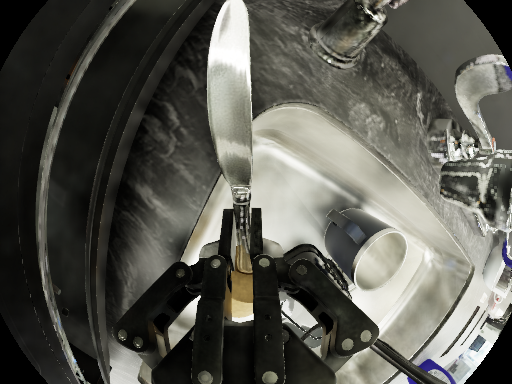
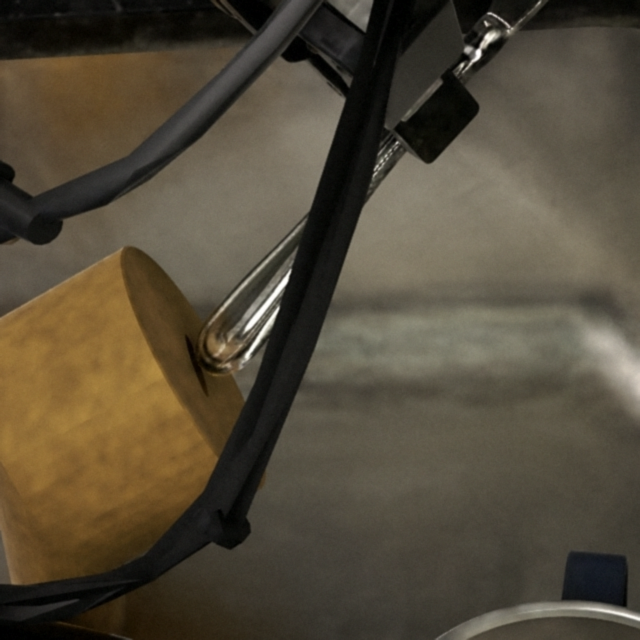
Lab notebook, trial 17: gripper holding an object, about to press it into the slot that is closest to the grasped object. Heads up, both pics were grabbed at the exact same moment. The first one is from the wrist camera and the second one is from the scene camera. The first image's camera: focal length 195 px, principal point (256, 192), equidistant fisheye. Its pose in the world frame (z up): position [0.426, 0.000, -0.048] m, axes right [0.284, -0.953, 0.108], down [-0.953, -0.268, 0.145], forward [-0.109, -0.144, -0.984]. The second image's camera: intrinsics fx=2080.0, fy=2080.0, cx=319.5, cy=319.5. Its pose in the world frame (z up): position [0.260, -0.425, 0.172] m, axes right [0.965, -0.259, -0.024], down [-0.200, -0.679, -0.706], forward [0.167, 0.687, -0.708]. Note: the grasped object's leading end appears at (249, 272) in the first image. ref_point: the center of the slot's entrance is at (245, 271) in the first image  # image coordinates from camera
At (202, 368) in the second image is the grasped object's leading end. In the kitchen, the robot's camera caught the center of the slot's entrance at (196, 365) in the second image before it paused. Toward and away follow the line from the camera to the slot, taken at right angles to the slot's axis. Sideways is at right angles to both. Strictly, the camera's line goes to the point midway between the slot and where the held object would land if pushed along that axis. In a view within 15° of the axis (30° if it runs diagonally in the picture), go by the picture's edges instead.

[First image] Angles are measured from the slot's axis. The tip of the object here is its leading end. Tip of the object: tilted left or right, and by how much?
Right by 14°

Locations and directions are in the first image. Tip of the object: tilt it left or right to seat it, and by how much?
Left by 14°

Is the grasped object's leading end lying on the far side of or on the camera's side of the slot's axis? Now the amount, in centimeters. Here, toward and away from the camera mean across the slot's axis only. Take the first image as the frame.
0.01 cm to the camera's side

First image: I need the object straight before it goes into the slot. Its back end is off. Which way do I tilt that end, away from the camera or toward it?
Away from the camera.

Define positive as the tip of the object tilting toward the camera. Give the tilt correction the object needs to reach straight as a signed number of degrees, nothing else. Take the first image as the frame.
16
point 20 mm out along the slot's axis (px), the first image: (251, 261)
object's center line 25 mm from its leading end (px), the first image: (247, 262)
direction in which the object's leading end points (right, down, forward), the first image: [0.02, 0.74, 0.67]
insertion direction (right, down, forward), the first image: [-0.30, 0.80, 0.52]
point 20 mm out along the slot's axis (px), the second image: (260, 329)
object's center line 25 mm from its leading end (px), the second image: (263, 297)
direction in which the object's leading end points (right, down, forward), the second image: [-0.65, 0.76, 0.05]
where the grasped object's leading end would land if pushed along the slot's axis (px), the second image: (197, 371)
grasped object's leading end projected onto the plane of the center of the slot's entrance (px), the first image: (248, 273)
